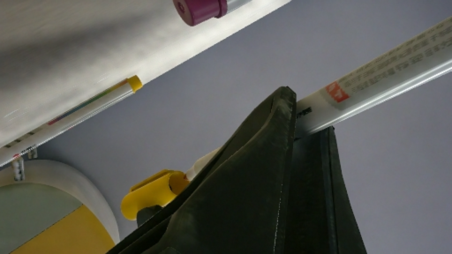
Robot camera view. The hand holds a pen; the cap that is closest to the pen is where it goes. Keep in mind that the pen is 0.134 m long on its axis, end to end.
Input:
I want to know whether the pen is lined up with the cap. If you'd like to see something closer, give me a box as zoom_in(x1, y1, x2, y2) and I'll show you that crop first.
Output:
zoom_in(120, 140, 220, 240)
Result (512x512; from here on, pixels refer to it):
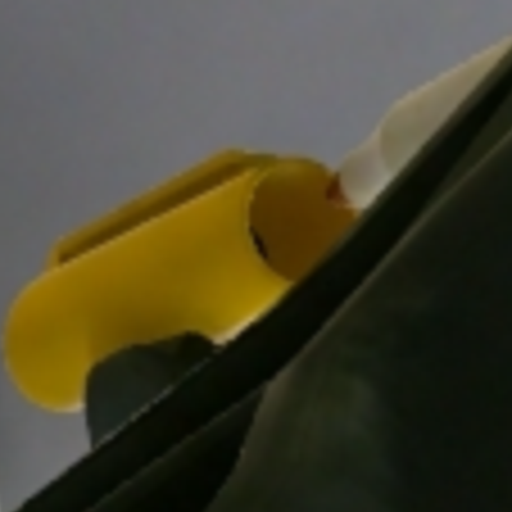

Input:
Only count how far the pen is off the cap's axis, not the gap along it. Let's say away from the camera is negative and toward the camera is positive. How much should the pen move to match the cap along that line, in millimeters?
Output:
+3 mm

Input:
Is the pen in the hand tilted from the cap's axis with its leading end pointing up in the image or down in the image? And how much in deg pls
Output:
0 degrees

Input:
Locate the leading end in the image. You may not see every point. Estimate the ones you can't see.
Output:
(330, 196)

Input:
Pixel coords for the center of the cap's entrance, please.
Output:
(302, 224)

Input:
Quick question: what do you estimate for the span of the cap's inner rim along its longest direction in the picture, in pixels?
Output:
124

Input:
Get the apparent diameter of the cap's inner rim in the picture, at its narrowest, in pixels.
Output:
103

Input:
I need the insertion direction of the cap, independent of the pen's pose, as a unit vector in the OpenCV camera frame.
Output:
[-0.58, 0.34, 0.74]

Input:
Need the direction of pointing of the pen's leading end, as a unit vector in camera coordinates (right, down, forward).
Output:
[-0.58, 0.34, 0.74]

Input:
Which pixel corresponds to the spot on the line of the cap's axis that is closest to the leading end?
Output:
(308, 221)

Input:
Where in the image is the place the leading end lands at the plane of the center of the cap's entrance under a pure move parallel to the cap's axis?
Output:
(324, 198)

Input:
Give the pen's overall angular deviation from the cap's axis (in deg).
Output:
0
